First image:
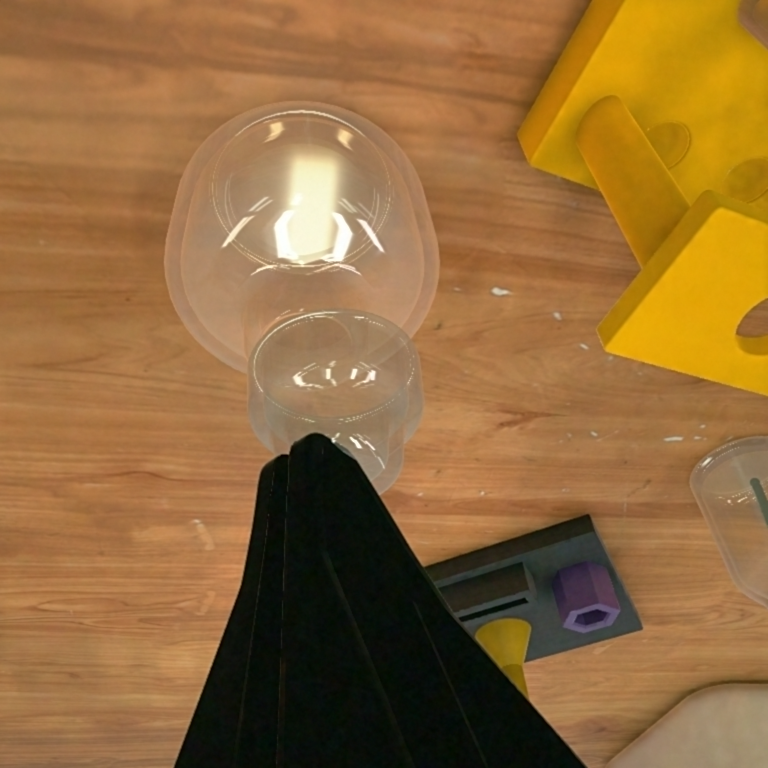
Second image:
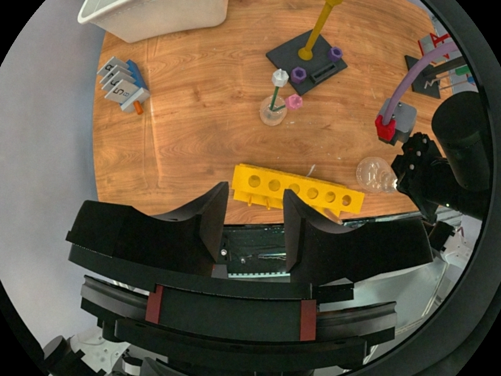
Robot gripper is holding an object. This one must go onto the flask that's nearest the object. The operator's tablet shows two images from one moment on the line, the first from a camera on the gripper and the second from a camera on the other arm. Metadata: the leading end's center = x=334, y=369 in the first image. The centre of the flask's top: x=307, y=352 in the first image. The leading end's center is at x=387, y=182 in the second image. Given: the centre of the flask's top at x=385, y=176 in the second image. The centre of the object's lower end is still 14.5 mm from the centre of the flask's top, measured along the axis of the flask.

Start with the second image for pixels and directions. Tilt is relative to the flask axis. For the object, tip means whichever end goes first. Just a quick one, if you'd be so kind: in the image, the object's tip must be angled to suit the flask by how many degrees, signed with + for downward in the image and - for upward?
-2.7°
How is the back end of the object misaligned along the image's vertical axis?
Tilted up
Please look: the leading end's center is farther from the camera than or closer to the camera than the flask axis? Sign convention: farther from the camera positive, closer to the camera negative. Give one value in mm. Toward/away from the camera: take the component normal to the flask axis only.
-3.3
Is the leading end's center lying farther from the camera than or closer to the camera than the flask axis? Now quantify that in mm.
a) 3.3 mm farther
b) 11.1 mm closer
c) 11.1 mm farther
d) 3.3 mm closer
d
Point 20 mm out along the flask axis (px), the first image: x=308, y=412
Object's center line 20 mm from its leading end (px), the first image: x=338, y=439
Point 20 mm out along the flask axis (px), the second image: x=391, y=178
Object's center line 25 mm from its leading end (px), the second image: x=394, y=183
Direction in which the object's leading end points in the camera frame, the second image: [0.05, -0.12, 0.99]
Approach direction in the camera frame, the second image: [0.04, -0.17, 0.98]
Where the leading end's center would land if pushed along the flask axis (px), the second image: x=382, y=181
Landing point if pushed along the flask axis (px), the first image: x=331, y=326
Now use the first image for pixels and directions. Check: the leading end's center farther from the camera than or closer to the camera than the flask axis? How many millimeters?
Closer, 8.2 mm
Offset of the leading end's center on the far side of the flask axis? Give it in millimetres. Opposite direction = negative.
-8.2
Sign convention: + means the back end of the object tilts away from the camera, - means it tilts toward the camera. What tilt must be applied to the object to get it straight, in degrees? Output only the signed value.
-2.9
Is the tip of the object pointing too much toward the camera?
Yes
